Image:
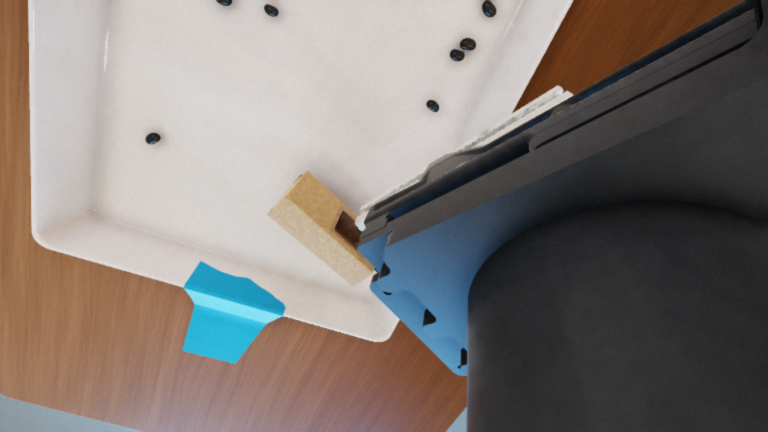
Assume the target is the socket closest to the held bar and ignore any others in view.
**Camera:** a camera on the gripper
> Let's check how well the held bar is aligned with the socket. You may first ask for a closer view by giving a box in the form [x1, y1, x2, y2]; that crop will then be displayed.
[310, 190, 410, 290]
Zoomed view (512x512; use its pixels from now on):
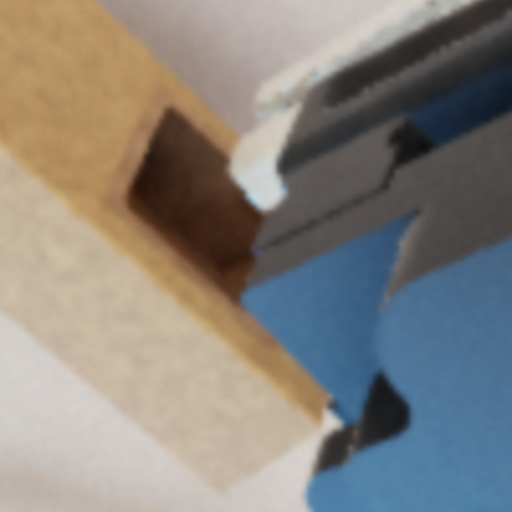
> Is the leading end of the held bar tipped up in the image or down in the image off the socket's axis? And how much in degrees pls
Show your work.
Leading end at [297, 182]
10 mm back along its center line: [361, 146]
If it were straight, that would be at [357, 138]
The difference has a component of 8.8 px down in the image
At about 8.42 px/mm, that's 8.8 / 8.42 = 1.0 mm
Its tail end leans asin(1.0 / 10) = 6° that way, so its leading end points up in the image
Answer: 6° up
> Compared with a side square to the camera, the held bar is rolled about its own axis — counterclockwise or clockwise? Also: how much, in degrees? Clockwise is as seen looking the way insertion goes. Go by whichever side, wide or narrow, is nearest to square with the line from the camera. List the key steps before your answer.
Across its leading end, its midline runs from [245, 124] to [348, 239]
Square to the camera, that would run from [256, 111] to [338, 254]
So it's rolled about 23° counterclockwise
Answer: 23° counterclockwise
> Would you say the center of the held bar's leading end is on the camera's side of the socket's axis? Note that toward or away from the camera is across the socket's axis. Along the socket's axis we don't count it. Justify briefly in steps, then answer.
Leading end at [297, 182], socket at [215, 212]
Gap along the axis ≈ 10.0 mm
Pushed straight in, it lands at [240, 225]
Its miss has a component of 12.5 px away from the camera
Scale that way ≈ 4.23 px/mm
Offset = 12.5 / 4.23 = 3.0 mm
Answer: no
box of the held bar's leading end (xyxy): [225, 81, 361, 289]
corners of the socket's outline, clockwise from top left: [168, 101], [296, 220], [265, 331], [122, 203]
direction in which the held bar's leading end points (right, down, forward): [-0.78, 0.45, 0.44]
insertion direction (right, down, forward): [-0.73, 0.54, 0.42]
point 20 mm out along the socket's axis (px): [332, 124]
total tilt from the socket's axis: 6°
